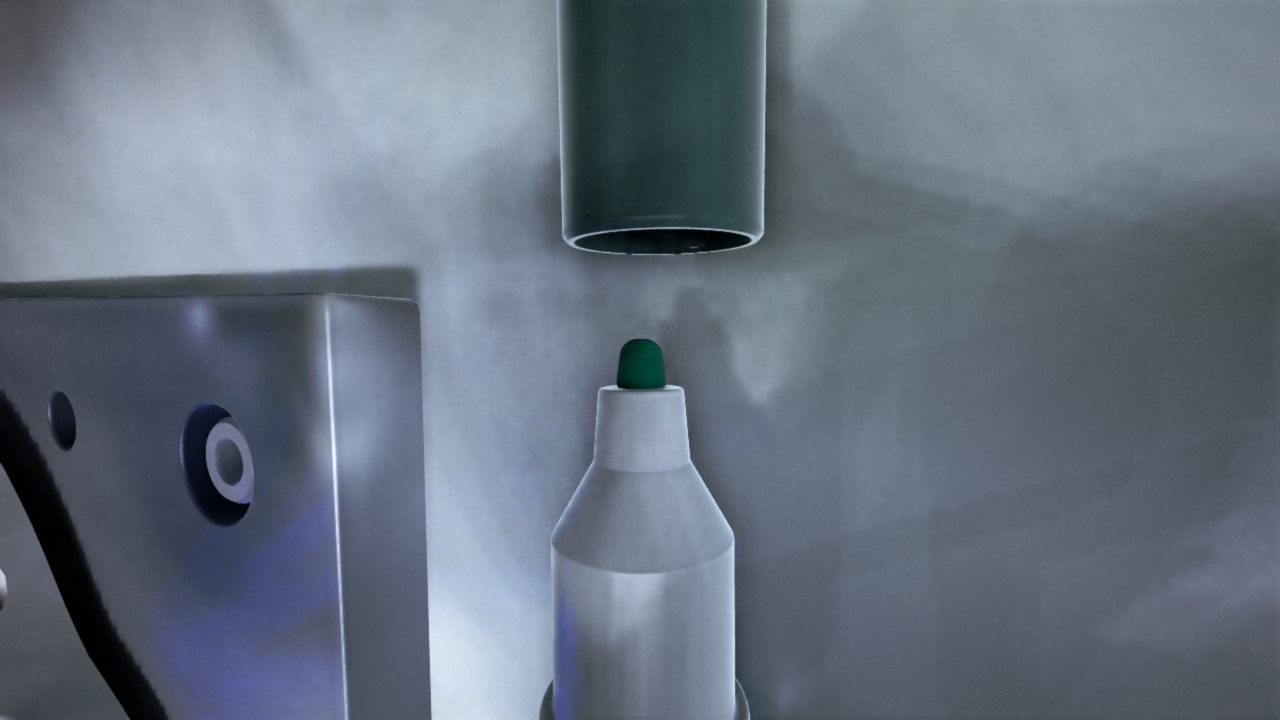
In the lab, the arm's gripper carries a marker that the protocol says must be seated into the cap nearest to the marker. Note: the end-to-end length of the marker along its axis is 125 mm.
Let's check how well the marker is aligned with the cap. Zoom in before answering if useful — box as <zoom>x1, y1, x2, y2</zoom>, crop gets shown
<zoom>340, 30, 930, 620</zoom>
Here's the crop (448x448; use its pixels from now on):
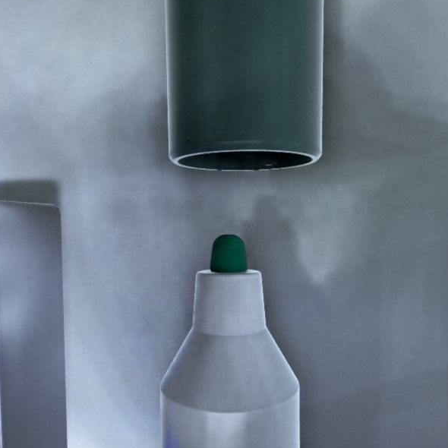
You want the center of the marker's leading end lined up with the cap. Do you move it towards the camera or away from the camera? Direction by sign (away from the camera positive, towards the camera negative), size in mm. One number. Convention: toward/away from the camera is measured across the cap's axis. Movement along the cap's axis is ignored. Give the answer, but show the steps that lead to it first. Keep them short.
Leading end at [228, 234], cap at [244, 162]
Gap along the axis ≈ 8.1 mm
Pushed straight in, it lands at [227, 158]
Its miss has a component of 4.0 px towards the camera
Scale that way ≈ 1.33 px/mm
Offset = 4.0 / 1.33 = 3.0 mm
=> +3.0
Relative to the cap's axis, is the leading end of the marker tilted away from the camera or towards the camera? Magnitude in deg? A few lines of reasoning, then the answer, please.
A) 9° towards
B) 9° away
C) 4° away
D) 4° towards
If it were straight, the marker would be seen about 93° from end-on
It's seen about 89° from end-on
Its back end leans 93 - 89 = 4° towards the camera, so its leading end points away from the camera
=> C
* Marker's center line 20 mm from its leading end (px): [229, 416]
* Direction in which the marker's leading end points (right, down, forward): [-0.01, -1.00, -0.02]
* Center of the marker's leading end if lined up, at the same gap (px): [244, 232]
